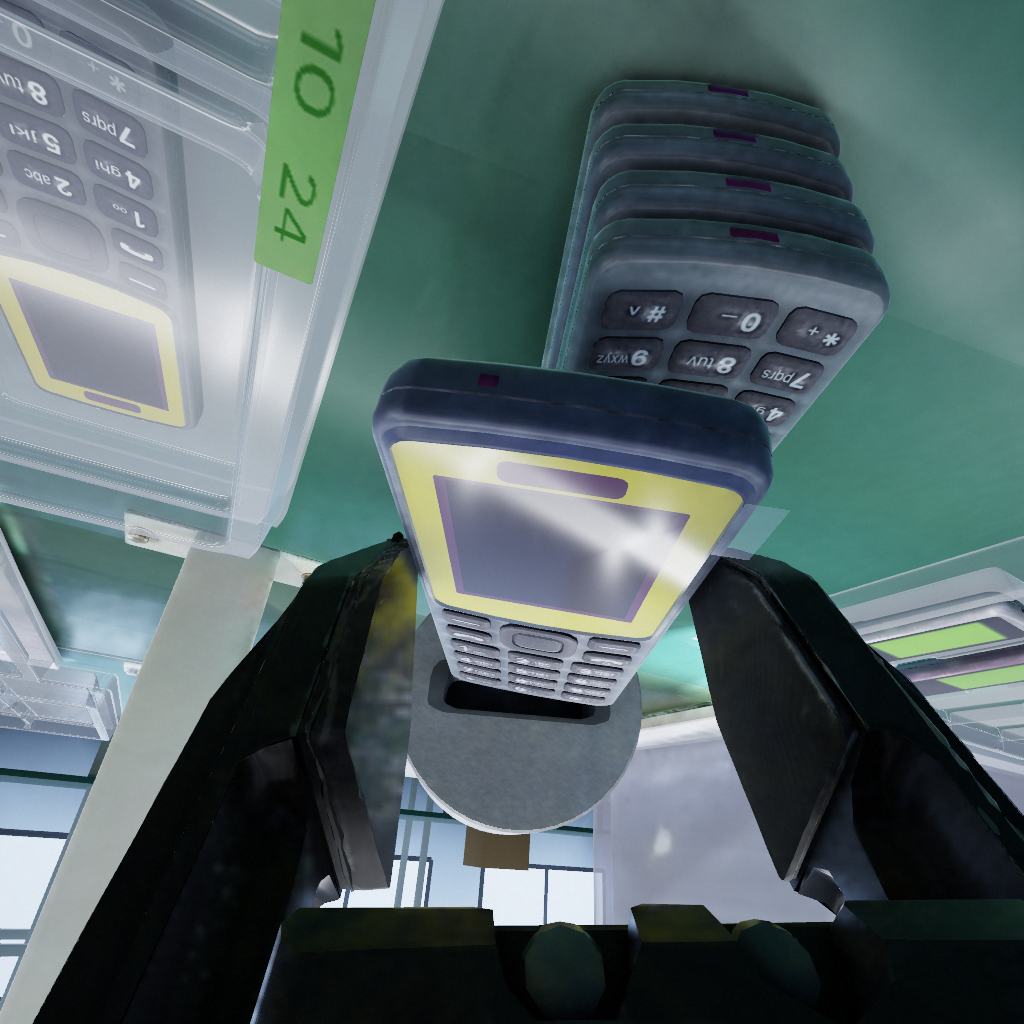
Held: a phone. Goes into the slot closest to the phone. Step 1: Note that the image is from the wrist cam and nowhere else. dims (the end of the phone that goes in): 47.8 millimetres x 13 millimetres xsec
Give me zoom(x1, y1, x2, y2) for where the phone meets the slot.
zoom(310, 290, 880, 860)
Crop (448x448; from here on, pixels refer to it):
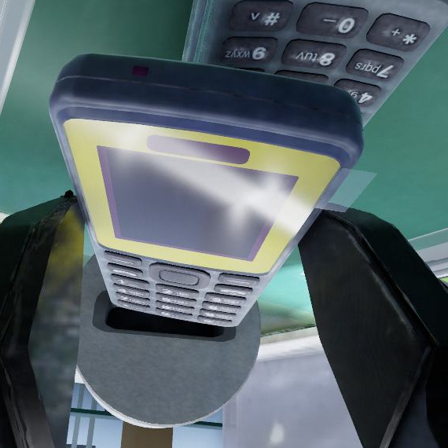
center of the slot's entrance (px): [165, 315]
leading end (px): [175, 305]
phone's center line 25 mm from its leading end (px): [177, 286]
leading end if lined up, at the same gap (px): [170, 304]
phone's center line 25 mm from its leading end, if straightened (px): [184, 286]
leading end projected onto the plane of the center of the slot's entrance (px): [170, 315]

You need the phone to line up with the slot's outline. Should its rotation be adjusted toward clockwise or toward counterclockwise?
It should be adjusted toward counterclockwise.

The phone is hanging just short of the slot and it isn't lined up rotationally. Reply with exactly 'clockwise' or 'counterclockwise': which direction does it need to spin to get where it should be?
counterclockwise

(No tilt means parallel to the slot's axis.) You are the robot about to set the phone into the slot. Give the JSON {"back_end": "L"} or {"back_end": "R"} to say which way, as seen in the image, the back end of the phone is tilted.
{"back_end": "L"}

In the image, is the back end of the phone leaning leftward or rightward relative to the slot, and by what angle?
Leftward, 5°

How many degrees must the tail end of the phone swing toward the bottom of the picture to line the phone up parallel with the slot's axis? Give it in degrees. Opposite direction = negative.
0

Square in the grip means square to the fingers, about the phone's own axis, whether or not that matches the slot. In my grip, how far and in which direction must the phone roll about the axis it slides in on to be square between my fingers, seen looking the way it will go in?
11° counterclockwise

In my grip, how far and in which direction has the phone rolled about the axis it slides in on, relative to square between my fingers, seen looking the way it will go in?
11° clockwise
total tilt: 5 degrees
